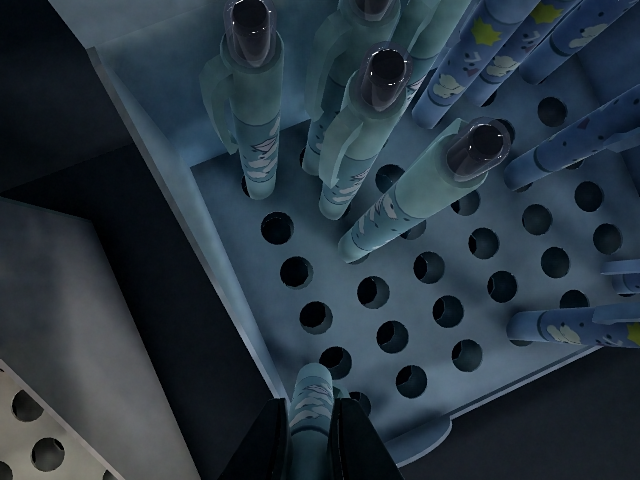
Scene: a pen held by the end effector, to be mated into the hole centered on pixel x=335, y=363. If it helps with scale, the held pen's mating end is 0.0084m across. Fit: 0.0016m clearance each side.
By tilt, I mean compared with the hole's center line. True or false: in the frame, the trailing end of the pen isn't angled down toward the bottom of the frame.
True
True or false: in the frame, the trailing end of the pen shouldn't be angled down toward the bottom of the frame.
False
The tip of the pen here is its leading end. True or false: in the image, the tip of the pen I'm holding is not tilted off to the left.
True
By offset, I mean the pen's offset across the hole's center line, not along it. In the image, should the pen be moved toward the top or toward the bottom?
Top
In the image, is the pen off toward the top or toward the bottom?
Bottom
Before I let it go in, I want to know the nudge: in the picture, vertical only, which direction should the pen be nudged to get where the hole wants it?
Up
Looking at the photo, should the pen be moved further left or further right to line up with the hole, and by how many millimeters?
Further right, 7 mm
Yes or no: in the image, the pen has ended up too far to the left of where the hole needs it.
Yes
